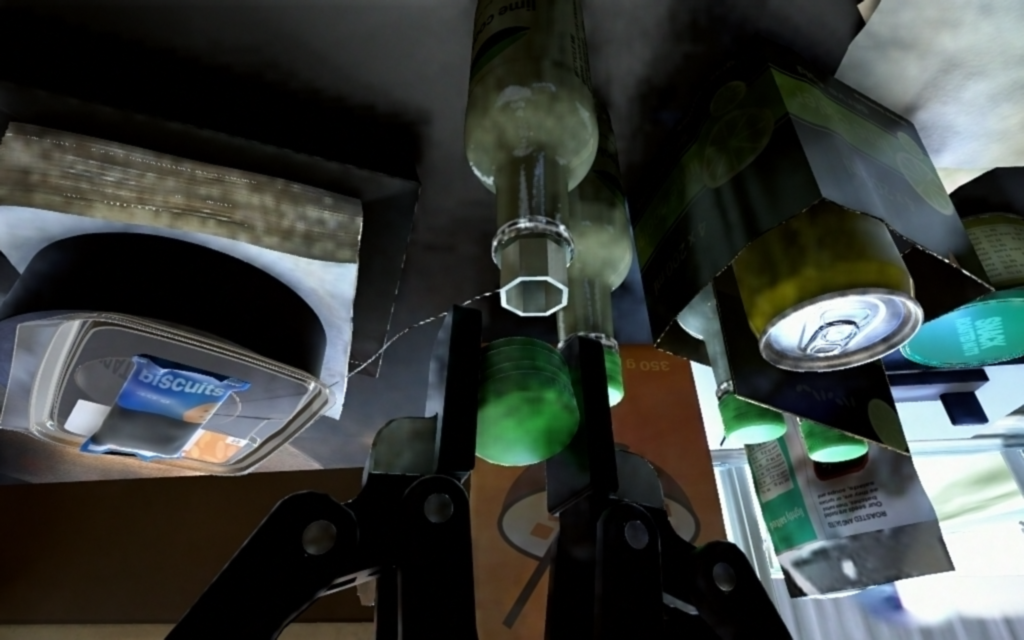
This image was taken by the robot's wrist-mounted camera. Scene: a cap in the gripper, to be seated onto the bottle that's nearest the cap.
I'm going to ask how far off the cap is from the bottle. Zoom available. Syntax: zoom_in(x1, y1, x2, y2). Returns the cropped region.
zoom_in(300, 160, 700, 560)
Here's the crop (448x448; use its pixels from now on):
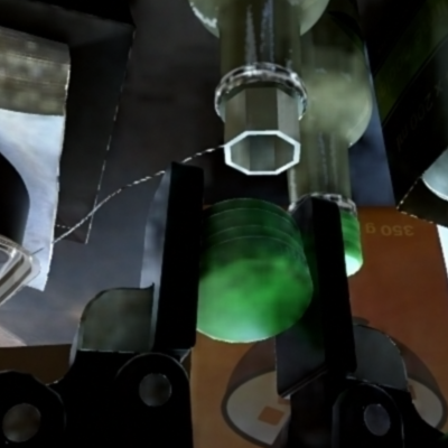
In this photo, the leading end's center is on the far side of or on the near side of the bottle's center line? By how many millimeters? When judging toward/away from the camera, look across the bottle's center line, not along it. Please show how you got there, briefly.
Leading end at [238, 241], bottle at [262, 153]
Gap along the axis ≈ 31.7 mm
Pushed straight on, it lands at [239, 122]
Its miss has a component of 31.0 px to the near side
Scale that way ≈ 2.42 px/mm
Offset = 31.0 / 2.42 = 12.8 mm
Final answer: 12.8 mm to the near side
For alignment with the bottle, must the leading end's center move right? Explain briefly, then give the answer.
Leading end at [238, 241], bottle at [262, 153]
Gap along the axis ≈ 31.7 mm
Pushed straight on, it lands at [239, 122]
Its miss has a component of 23.2 px left
Scale that way ≈ 4.02 px/mm
Offset = 23.2 / 4.02 = 5.8 mm
Final answer: yes
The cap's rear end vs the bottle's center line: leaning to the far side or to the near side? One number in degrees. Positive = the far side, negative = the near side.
-20
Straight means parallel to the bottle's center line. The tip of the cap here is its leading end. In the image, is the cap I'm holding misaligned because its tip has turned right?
No
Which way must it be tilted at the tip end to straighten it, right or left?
right
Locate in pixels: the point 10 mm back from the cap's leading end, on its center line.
[244, 275]
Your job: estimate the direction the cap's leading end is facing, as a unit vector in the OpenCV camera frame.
[-0.11, -0.60, 0.79]
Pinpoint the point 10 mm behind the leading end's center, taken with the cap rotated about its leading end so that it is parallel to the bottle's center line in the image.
[238, 285]
